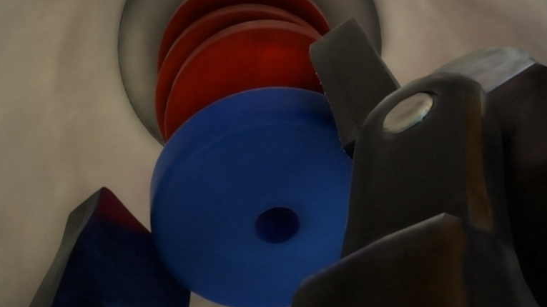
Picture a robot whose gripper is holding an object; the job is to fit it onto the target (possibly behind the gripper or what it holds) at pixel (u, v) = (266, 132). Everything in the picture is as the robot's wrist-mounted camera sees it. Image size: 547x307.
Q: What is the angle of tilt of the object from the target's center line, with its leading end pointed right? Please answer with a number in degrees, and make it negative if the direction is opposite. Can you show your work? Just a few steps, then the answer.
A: Leading end at (267, 187)
10 mm back along its center line: (277, 226)
If it were straight, that would be at (269, 214)
The difference has a component of 8.0 px right
At about 6.84 px/mm, that's 8.0 / 6.84 = 1.2 mm
Its tail end leans asin(1.2 / 10) = 7° that way, so its leading end points left
=> -7
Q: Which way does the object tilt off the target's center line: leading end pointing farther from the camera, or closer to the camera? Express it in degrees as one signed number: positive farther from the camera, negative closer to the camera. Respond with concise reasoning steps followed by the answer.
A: If it were straight, the object would be seen about 24° from end-on
It's seen about 37° from end-on
Its tail end leans 37 - 24 = 13° farther from the camera, so its leading end points closer to the camera
=> -13
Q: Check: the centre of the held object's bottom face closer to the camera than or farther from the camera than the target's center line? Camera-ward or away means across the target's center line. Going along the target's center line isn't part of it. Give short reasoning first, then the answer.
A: Leading end at (267, 187), target at (266, 132)
Gap along the axis ≈ 19.4 mm
Pushed straight on, it lands at (266, 143)
Its miss has a component of 11.6 px farther from the camera
Scale that way ≈ 5.2 px/mm
Offset = 11.6 / 5.2 = 2.2 mm
=> Farther
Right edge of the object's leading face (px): (382, 174)
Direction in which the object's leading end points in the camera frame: [-0.12, -0.58, 0.81]
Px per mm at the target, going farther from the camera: 5.2
